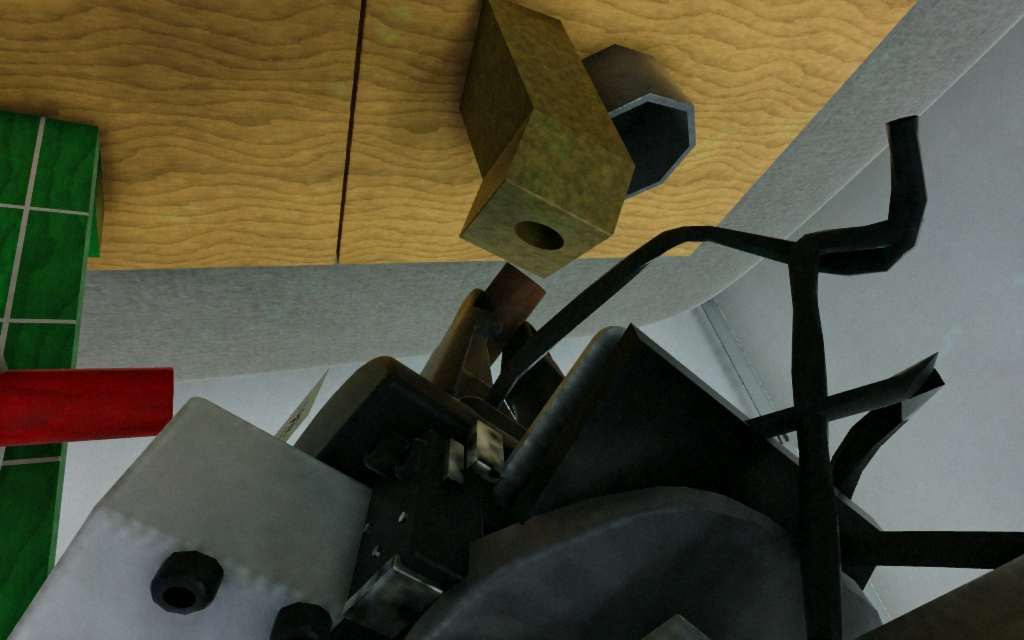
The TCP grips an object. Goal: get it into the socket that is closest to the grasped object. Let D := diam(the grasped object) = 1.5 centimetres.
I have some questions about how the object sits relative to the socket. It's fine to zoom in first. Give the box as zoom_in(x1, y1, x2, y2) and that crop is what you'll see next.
zoom_in(450, 180, 620, 350)
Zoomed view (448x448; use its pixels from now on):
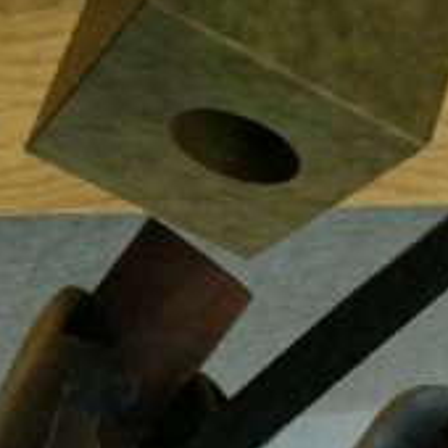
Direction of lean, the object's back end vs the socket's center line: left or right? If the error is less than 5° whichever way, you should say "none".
Left
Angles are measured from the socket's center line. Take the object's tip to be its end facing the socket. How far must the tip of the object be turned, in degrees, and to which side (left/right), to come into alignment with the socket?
16.8 degrees, left
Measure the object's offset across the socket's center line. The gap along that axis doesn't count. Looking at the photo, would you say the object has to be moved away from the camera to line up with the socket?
Yes
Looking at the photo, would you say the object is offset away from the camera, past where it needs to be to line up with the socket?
No
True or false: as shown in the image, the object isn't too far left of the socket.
True
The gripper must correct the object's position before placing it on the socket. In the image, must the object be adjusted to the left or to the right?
To the left
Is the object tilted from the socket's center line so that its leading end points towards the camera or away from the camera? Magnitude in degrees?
Towards, 19.6°
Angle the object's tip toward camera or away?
away
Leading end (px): (203, 256)
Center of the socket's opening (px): (234, 147)
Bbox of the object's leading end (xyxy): [149, 215, 256, 296]
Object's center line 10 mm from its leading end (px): (149, 327)
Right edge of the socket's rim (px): (299, 171)
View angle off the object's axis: 87.7°
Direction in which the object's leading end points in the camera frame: [0.60, -0.80, -0.04]
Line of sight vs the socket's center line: 63.7°
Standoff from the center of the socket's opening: 0.017 m
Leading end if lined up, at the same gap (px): (189, 269)
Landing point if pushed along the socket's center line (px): (249, 131)
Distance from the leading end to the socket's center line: 0.005 m
